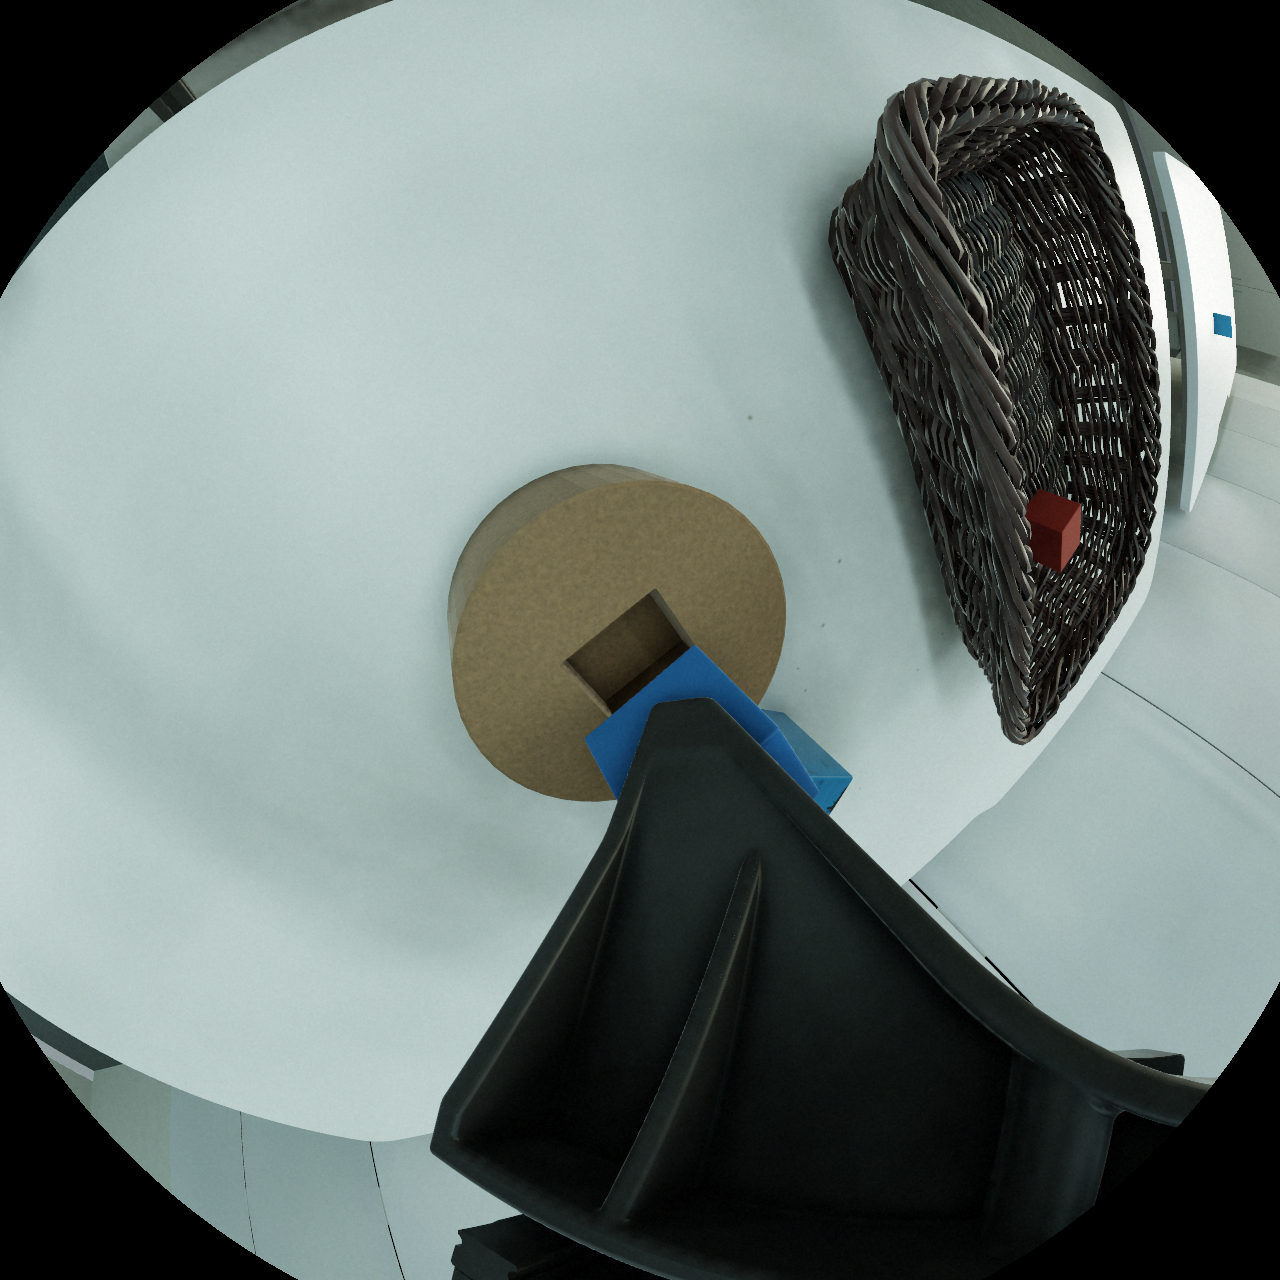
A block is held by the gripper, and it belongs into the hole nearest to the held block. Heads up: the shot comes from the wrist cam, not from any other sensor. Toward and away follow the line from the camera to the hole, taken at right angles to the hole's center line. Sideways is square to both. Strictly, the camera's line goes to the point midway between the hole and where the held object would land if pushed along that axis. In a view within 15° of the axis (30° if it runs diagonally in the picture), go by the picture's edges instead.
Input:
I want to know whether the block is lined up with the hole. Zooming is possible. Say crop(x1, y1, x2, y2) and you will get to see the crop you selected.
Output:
crop(440, 500, 770, 830)
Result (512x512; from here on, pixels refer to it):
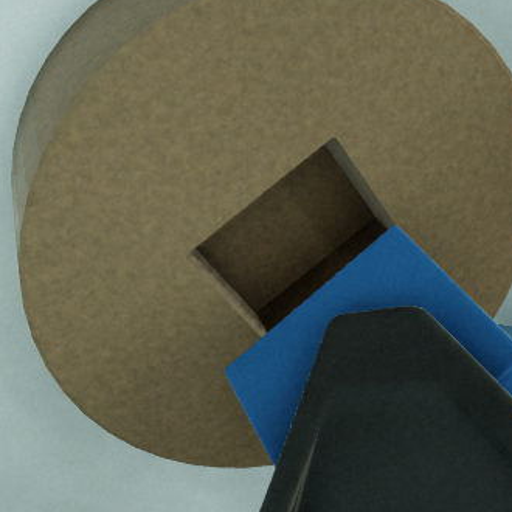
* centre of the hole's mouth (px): (308, 256)
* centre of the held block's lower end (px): (359, 350)
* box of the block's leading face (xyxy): [220, 221, 475, 454]
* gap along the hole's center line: 26.5 mm
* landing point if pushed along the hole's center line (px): (293, 262)
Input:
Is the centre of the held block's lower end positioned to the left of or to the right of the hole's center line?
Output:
left
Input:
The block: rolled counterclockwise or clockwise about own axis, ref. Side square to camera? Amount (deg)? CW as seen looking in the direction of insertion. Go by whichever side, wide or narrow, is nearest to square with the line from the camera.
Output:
counterclockwise, 5°
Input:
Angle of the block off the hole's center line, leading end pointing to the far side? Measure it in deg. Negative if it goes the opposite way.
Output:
-5
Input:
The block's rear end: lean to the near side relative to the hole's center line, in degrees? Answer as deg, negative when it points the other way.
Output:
-5
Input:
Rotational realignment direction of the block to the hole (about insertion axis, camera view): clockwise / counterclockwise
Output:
clockwise
